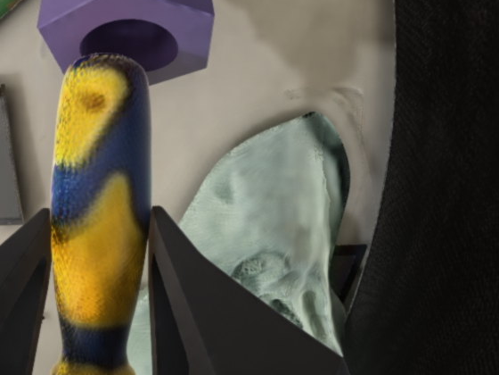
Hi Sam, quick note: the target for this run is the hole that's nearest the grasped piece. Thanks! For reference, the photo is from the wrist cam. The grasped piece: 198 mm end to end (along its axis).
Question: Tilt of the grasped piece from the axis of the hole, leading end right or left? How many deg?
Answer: right, 0.1°
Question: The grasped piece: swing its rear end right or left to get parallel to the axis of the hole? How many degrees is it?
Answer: right, 0.1°
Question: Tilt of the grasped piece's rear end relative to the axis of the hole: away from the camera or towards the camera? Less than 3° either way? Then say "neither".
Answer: away
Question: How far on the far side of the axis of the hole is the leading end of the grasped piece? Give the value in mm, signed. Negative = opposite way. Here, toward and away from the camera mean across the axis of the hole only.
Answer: 4.0
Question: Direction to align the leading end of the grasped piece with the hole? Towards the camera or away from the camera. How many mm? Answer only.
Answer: towards, 4.0 mm
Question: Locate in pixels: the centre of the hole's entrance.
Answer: x=129, y=49
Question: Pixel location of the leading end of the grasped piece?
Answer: x=106, y=62
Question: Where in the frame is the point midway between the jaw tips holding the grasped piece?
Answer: x=101, y=222
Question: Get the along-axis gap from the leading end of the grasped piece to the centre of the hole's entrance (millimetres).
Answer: 2.7 mm
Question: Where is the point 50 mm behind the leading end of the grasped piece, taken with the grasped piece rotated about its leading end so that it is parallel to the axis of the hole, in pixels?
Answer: x=100, y=216
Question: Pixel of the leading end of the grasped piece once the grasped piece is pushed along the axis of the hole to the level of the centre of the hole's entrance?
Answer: x=106, y=55
